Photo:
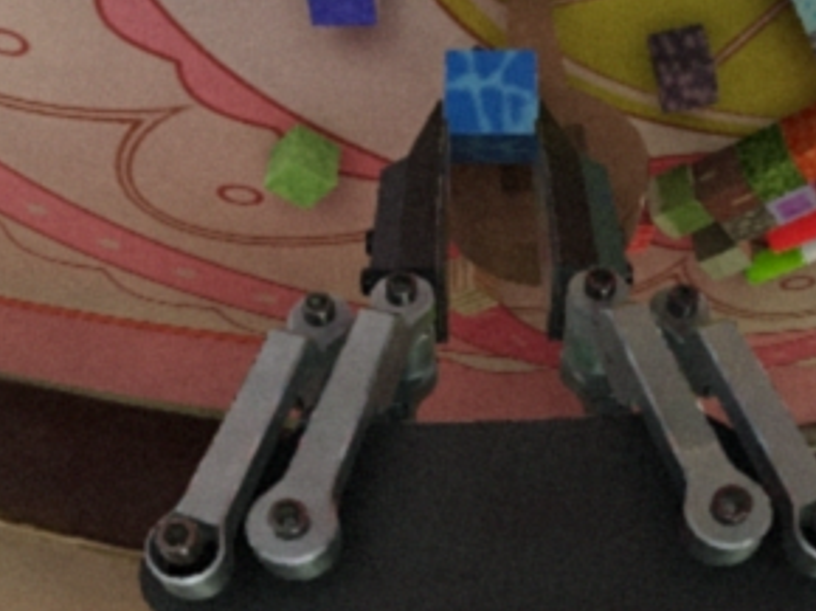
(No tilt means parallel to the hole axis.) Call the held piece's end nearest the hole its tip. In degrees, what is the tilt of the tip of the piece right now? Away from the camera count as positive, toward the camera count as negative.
+21.4°

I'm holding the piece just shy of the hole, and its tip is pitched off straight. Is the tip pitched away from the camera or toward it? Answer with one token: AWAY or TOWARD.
AWAY

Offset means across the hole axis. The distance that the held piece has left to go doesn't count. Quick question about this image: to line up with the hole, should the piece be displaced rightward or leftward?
It should be displaced rightward.
